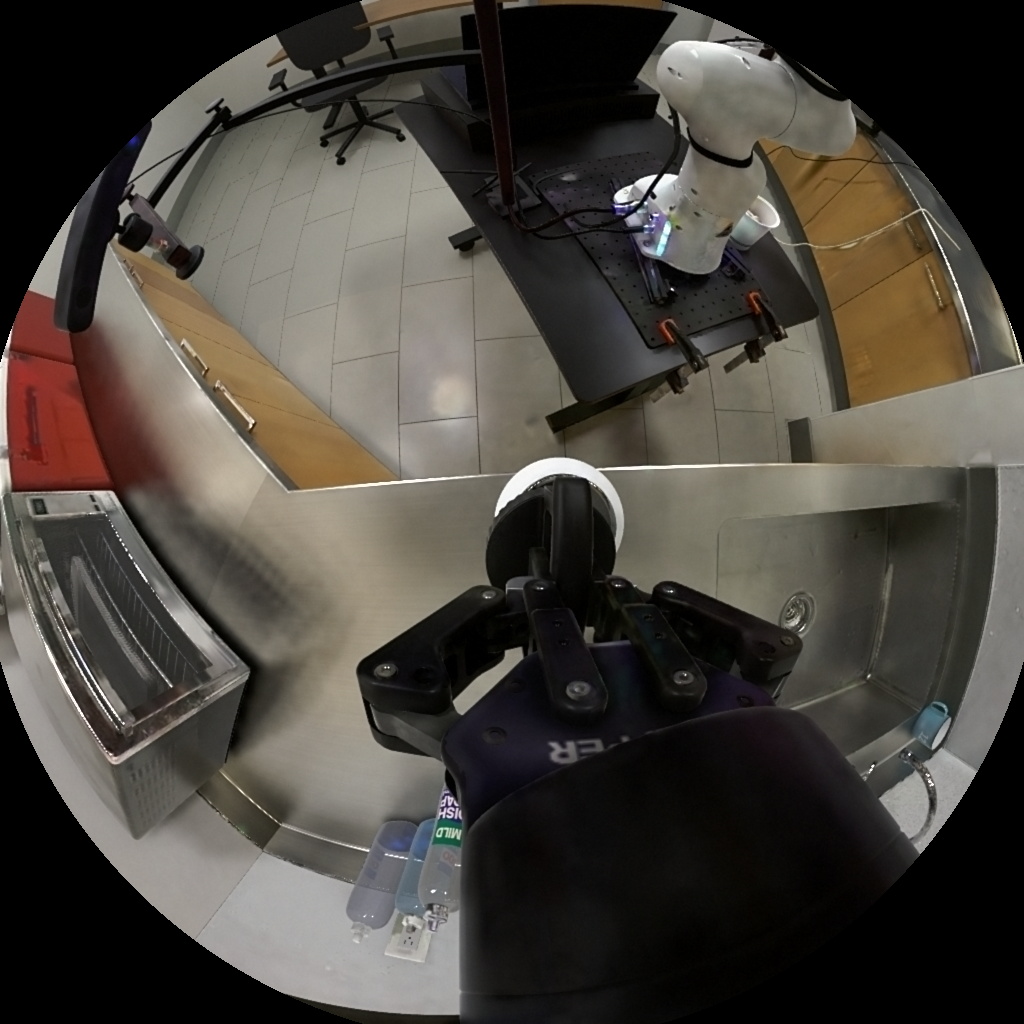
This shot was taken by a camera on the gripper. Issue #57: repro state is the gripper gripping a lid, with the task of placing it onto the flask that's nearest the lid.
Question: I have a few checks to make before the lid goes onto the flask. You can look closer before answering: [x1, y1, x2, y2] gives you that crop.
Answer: [460, 450, 700, 690]
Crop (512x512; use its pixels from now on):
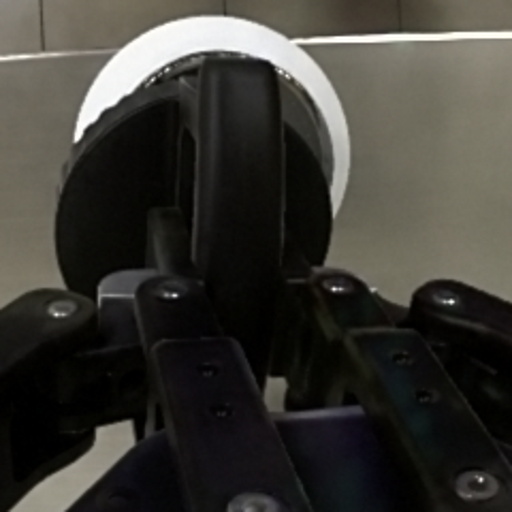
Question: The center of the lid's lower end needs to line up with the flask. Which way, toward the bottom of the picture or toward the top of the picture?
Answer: Up
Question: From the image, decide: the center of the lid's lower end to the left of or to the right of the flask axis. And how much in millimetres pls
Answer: Left, 11 mm
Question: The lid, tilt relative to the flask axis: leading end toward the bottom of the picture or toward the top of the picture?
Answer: Up
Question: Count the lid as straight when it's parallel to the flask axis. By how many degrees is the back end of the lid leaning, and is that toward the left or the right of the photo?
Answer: 7°, toward the right.
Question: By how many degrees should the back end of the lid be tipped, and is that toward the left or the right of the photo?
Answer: 7°, toward the left.
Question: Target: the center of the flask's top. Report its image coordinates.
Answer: [223, 166]
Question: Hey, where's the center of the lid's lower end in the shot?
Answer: [185, 208]
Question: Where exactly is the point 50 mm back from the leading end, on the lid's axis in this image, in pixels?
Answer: [225, 280]
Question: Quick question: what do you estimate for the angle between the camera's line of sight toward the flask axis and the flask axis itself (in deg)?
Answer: 7°
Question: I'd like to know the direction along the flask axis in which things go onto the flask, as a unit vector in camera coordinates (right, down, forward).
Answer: [0.05, -0.05, 1.00]
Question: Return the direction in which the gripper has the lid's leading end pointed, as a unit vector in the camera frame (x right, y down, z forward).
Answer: [-0.07, -0.21, 0.98]
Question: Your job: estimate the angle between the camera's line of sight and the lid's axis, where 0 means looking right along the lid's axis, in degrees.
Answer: 20°
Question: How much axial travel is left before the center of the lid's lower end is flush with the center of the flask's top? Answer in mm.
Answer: Can't tell exactly from nearly end-on: probably 5 to 28 mm. A look from the side would settle it.
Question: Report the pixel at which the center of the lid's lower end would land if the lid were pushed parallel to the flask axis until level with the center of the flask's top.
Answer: [183, 203]
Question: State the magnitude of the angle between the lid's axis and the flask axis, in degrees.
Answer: 12°
